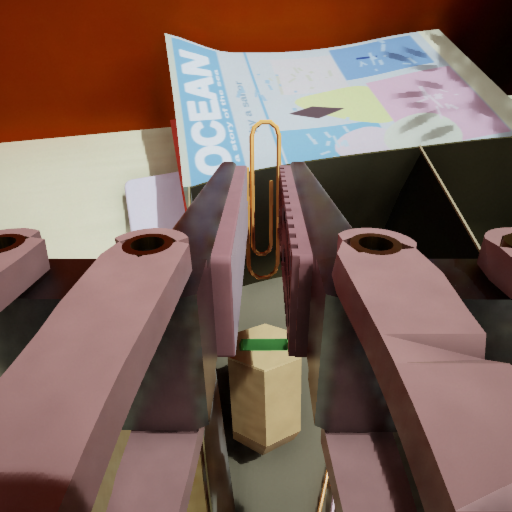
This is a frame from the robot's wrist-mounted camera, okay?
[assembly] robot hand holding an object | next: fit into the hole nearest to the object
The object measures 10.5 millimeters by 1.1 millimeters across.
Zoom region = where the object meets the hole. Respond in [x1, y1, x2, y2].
[100, 150, 390, 440]
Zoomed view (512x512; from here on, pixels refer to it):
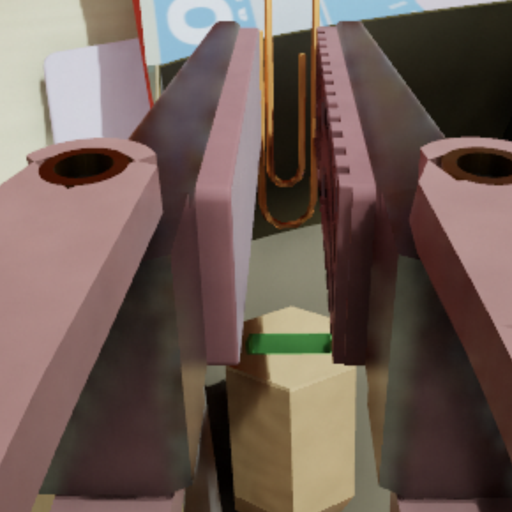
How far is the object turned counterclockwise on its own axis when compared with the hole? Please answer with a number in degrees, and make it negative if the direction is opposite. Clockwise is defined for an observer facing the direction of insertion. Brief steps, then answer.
Across its leading end, its midline runs from (268, 229) to (308, 226)
Matched to the hole, that would run from (267, 227) to (308, 228)
So it's rolled about 12° counterclockwise
So: 12
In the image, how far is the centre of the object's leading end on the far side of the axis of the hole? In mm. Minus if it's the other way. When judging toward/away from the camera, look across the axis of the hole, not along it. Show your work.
Leading end at (288, 228), hole at (290, 343)
Gap along the axis ≈ 22.0 mm
Pushed straight in, it lands at (291, 333)
Its miss has a component of 9.9 px farther from the camera
Scale that way ≈ 3.06 px/mm
Offset = 9.9 / 3.06 = 3.2 mm
So: 3.2
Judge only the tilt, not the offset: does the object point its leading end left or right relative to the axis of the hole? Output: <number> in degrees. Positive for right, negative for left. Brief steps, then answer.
Leading end at (288, 228)
30 mm back along its center line: (287, 58)
If it were straight, that would be at (283, 59)
The difference has a component of 4.1 px right
At about 6.17 px/mm, that's 4.1 / 6.17 = 0.7 mm
Its back end leans asin(0.7 / 30) = 1° that way, so its leading end points left
So: -1
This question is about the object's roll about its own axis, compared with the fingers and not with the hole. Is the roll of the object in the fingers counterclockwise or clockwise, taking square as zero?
counterclockwise
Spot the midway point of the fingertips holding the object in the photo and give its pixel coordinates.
(287, 89)
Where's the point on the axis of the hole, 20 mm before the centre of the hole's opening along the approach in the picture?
(287, 246)
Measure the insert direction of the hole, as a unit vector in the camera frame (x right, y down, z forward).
[0.03, 0.93, 0.36]
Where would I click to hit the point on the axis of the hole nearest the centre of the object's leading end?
(287, 235)
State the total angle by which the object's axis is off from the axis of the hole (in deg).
2°
